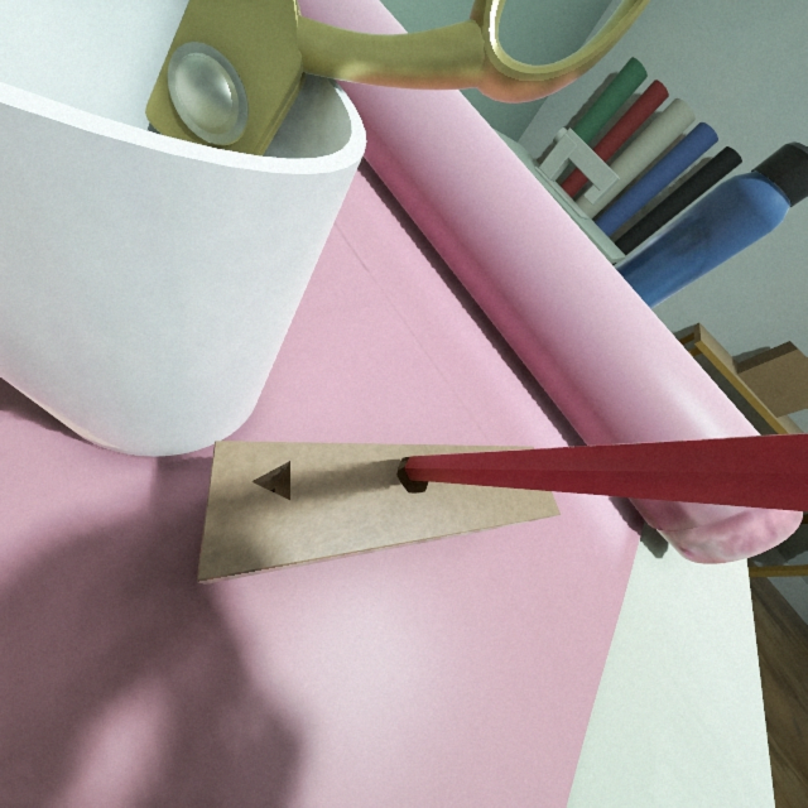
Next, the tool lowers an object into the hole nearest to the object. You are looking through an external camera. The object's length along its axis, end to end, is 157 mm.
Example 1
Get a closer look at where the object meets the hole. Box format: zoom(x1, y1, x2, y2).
zoom(350, 410, 480, 540)
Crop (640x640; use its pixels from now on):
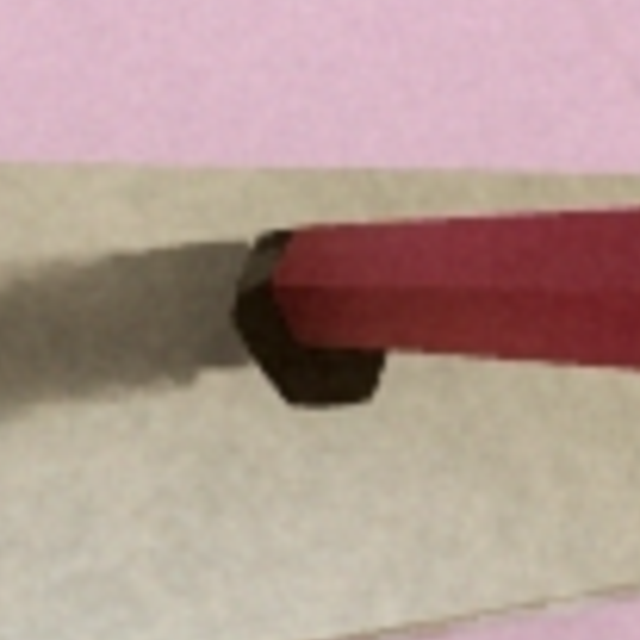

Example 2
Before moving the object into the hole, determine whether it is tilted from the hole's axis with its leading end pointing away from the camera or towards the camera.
Away

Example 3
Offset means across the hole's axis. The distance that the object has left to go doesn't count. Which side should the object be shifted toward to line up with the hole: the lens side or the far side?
the lens side

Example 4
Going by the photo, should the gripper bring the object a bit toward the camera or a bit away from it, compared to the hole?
A bit toward the camera, 0.8 mm.

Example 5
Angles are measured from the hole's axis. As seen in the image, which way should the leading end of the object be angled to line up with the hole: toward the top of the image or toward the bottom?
bottom

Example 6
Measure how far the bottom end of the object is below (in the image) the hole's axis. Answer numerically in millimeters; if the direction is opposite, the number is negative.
-1.4

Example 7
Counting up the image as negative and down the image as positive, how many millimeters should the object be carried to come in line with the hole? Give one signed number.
+1.4 mm

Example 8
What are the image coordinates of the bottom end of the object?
[326, 283]

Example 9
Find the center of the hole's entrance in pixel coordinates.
[315, 315]

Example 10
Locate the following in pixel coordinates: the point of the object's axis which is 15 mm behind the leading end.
[467, 285]

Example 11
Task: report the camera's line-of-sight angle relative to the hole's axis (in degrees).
35 degrees

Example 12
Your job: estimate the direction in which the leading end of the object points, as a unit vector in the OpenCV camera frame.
[-0.50, 0.18, 0.85]

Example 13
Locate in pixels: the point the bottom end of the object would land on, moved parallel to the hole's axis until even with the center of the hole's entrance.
[312, 292]

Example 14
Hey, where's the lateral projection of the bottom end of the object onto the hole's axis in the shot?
[329, 307]
